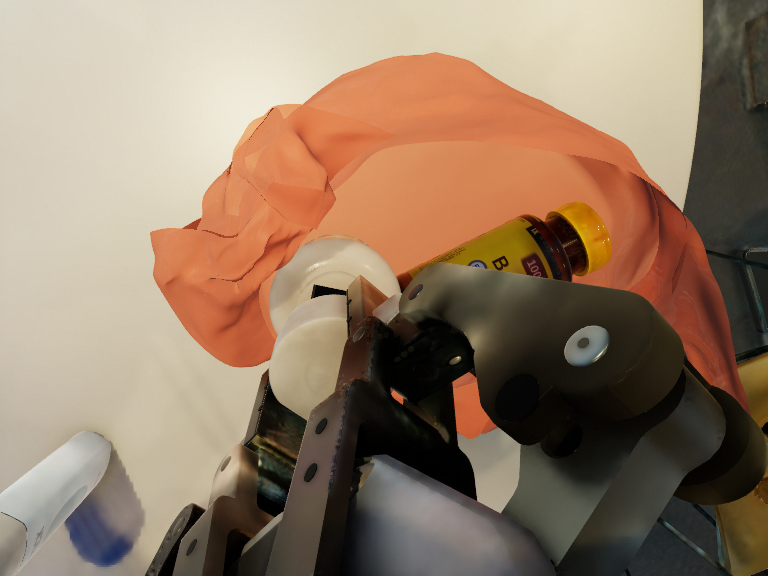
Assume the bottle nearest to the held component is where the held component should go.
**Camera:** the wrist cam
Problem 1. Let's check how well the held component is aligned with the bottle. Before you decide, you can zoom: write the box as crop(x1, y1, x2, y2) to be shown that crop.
crop(190, 220, 420, 450)
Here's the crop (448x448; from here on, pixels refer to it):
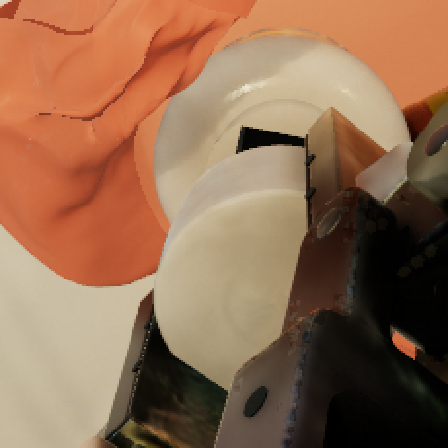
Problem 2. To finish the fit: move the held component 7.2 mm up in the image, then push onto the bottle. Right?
No. Swing the held component's rear end 13° up in the image, pivoting on its leading end. Then make that move, and guide it straight on.
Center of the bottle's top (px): (284, 189)
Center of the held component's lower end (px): (281, 244)
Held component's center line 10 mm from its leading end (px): (280, 273)
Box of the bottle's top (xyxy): [201, 108, 366, 268]
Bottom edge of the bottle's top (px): (285, 268)
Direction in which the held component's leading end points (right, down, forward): [-0.09, -0.38, 0.92]
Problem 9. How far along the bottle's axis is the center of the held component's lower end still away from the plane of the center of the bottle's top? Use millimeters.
Hard to tell when looking along the axis: roughly 8 to 25 mm. A look from the side would settle it.
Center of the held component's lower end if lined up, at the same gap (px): (284, 204)
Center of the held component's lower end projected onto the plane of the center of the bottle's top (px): (282, 226)
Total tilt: 13°
